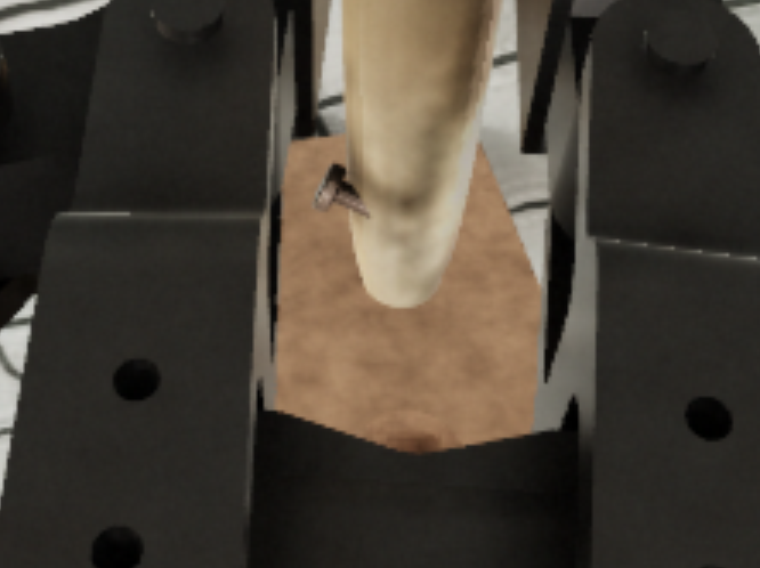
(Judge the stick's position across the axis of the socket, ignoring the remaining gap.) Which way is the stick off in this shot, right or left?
It's off to the left.
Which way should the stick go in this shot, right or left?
It should go right.
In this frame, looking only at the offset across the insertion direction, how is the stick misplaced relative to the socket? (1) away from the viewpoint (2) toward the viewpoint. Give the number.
1
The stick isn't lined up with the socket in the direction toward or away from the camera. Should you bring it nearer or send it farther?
Nearer
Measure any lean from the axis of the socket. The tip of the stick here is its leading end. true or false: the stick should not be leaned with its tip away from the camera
false
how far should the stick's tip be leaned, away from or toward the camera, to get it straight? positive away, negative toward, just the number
+4°
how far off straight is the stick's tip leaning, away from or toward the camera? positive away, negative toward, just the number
-4°
